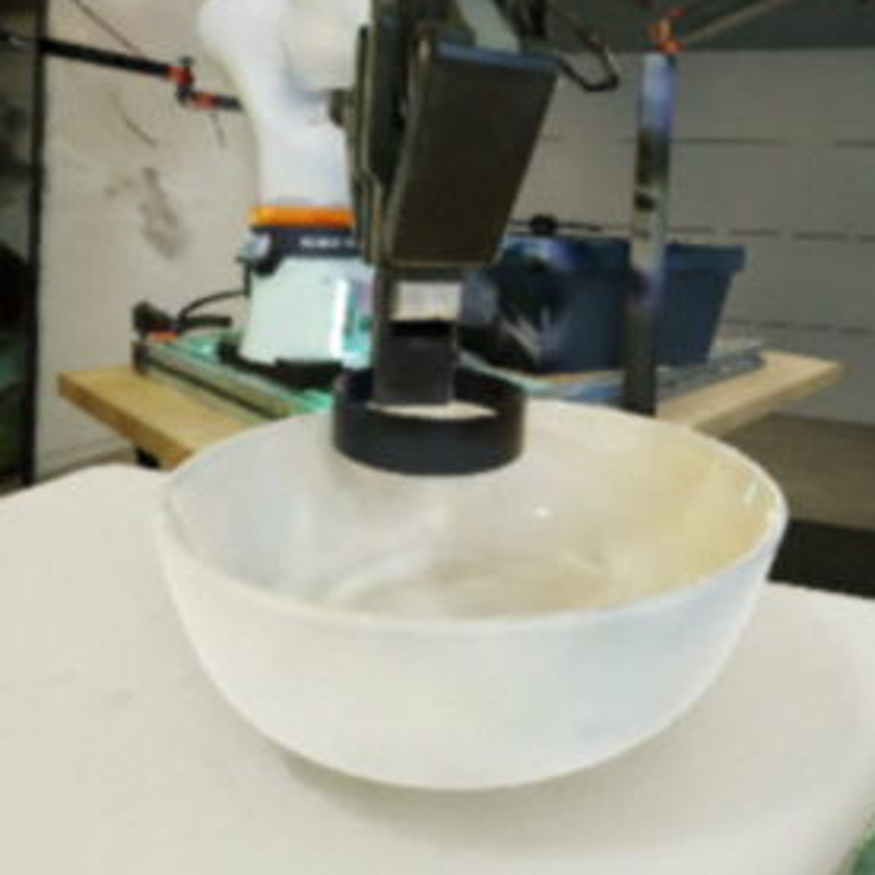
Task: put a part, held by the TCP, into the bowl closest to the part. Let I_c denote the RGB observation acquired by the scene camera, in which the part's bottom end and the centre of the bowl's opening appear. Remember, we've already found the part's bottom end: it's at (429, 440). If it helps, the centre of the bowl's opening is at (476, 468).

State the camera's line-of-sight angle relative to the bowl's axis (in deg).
71 degrees
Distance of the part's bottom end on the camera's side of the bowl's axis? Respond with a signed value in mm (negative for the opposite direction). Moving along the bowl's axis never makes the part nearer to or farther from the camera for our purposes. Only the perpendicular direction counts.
-15
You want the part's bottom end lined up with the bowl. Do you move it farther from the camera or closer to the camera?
Closer
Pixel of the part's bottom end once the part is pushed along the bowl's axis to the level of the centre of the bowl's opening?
(429, 447)
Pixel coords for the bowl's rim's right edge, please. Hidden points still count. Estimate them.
(745, 472)
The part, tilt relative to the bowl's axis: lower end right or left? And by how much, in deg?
Left, 3 degrees
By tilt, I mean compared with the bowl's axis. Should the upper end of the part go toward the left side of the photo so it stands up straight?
Yes
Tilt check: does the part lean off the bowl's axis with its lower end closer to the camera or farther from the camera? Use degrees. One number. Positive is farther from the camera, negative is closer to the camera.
3
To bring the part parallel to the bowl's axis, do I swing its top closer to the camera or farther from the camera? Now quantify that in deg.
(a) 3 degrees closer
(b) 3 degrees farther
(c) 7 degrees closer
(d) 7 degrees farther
b
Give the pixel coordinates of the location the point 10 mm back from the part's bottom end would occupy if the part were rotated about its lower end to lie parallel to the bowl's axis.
(430, 402)
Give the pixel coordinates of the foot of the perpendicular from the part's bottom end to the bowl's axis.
(476, 460)
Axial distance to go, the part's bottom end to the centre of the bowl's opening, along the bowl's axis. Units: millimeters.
2 mm
